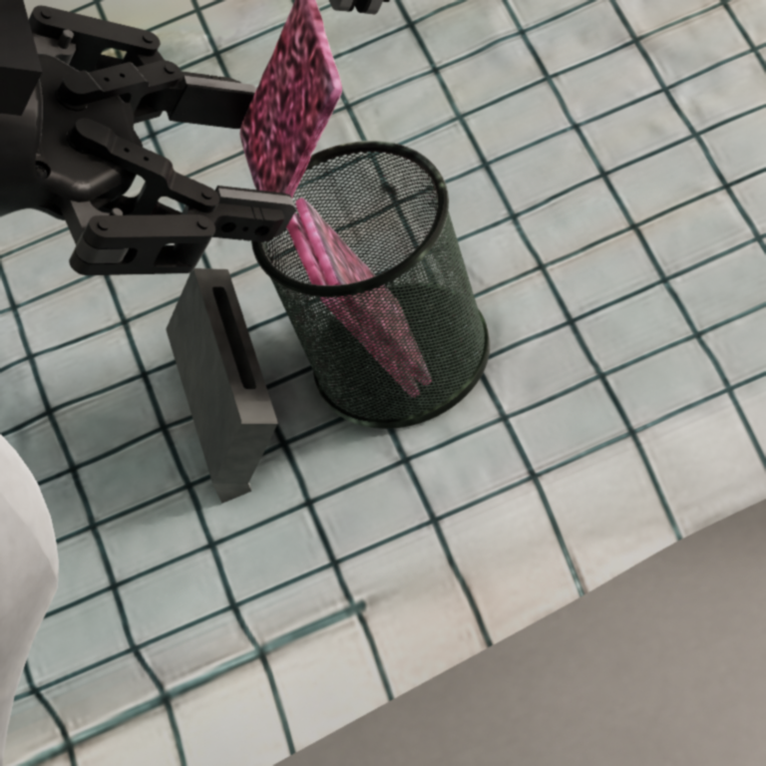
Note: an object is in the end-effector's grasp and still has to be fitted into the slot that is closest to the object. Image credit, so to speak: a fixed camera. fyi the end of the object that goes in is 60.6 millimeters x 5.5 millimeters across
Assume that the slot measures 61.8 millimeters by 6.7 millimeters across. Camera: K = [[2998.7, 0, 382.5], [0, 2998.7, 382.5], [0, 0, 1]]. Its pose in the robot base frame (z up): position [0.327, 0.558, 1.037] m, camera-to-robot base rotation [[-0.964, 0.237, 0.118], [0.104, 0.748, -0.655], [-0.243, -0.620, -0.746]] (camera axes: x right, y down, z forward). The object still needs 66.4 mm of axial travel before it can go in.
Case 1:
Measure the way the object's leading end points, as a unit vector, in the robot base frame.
[0.56, -0.01, -0.83]
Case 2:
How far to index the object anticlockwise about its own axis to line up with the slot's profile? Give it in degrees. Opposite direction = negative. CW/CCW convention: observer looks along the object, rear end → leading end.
1
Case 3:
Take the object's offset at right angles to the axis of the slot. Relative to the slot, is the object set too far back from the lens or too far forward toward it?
Too far back from the lens, 27.7 mm.
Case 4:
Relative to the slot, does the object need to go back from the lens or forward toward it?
Forward toward the lens, 27.7 mm.
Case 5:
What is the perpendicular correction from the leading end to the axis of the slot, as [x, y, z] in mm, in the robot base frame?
[-6.5, 32.8, -4.4]
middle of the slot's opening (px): [234, 337]
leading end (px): [257, 182]
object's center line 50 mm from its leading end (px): [292, 102]
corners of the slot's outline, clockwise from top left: [211, 286], [224, 286], [257, 389], [243, 388]
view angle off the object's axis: 49°
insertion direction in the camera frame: [-0.34, 0.65, 0.68]
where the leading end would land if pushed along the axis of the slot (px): [212, 282]
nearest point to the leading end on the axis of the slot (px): [279, 237]
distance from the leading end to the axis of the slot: 33.7 mm
